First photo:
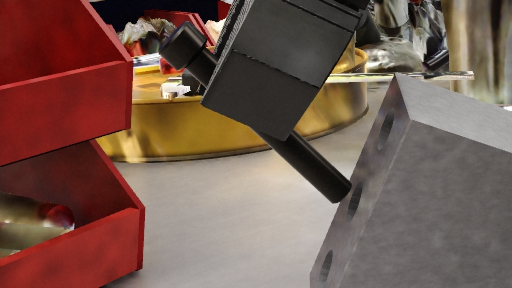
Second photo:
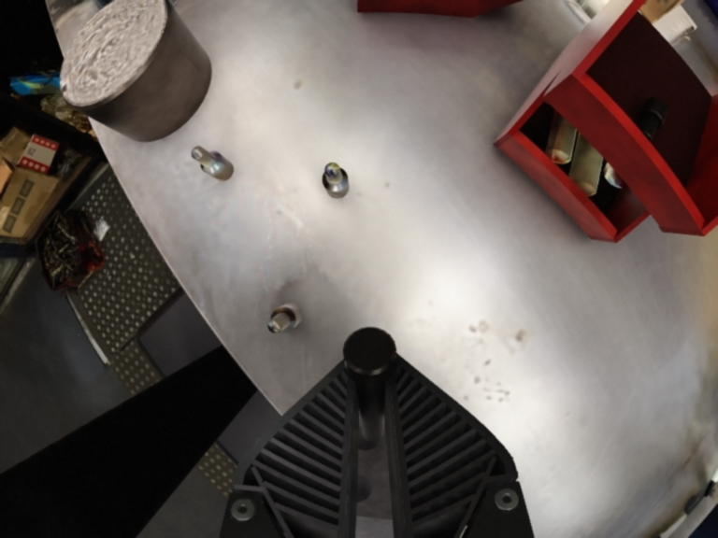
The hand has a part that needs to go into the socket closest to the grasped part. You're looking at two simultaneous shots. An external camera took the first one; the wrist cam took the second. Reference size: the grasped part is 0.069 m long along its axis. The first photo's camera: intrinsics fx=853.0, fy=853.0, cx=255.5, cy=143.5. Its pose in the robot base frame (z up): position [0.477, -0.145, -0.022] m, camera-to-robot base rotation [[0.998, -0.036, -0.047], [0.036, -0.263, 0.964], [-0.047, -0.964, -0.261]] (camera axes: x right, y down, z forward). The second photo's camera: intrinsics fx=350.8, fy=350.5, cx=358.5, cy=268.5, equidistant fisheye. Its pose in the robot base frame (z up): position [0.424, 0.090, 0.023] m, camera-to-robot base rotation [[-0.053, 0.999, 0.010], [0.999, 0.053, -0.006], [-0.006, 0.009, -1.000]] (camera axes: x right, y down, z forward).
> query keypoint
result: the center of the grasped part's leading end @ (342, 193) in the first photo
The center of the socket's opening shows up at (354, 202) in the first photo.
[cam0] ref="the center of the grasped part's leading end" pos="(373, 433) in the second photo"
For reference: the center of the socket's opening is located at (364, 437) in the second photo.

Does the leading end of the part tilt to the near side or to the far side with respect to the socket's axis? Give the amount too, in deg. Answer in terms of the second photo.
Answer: 25° to the far side
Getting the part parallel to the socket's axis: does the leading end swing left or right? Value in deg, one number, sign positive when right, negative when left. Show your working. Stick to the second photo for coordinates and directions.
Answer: Leading end at (373, 433)
50 mm back along its center line: (371, 382)
If it were straight, that would be at (378, 326)
The difference has a component of 5.9 px left
At about 3.44 px/mm, that's 5.9 / 3.44 = 1.7 mm
Its tail end leans asin(1.7 / 50) = 2° that way, so its leading end points right
=> -2
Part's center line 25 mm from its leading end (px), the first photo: (283, 139)
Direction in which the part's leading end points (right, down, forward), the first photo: [0.72, 0.66, 0.23]
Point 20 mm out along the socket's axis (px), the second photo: (365, 403)
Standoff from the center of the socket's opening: 3.5 mm
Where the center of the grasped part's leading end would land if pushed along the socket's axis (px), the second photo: (372, 438)
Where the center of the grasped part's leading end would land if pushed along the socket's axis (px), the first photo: (353, 197)
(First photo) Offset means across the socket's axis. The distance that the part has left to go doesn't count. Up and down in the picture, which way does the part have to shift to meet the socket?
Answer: Down
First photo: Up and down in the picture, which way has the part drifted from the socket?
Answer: Up
